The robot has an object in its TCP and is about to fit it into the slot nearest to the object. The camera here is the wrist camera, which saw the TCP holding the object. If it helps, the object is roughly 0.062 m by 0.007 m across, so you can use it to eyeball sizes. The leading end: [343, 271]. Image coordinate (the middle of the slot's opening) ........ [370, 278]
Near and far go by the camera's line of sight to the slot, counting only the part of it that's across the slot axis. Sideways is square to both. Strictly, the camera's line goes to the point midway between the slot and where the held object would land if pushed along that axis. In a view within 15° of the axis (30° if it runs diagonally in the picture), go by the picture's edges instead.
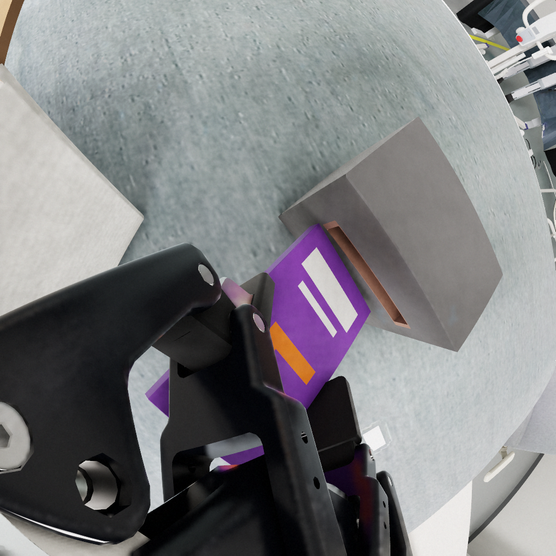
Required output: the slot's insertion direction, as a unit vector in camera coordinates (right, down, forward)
[0.72, -0.67, 0.18]
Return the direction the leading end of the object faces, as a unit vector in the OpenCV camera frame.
[0.58, -0.62, 0.53]
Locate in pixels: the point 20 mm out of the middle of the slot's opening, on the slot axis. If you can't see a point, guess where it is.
[345, 305]
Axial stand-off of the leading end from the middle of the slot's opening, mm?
4.1 mm
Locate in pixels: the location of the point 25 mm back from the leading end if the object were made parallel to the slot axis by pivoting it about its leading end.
[311, 302]
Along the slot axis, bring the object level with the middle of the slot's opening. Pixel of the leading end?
[347, 266]
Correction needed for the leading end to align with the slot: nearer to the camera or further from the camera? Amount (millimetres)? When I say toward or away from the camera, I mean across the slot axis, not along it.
9.4 mm nearer
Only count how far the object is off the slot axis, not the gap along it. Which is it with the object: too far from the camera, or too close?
Too far from the camera, 9.4 mm.
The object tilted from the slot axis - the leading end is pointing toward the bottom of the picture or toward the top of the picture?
up
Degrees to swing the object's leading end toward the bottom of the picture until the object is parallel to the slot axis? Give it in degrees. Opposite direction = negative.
7.4
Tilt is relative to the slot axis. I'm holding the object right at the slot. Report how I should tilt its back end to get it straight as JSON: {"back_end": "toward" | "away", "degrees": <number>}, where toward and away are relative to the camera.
{"back_end": "away", "degrees": 20.3}
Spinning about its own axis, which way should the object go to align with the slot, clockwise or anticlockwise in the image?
It should go anticlockwise.
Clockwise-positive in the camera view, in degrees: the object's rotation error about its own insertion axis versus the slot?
7.4°
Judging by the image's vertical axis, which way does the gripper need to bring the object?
Down
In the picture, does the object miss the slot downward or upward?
It misses upward in the picture.
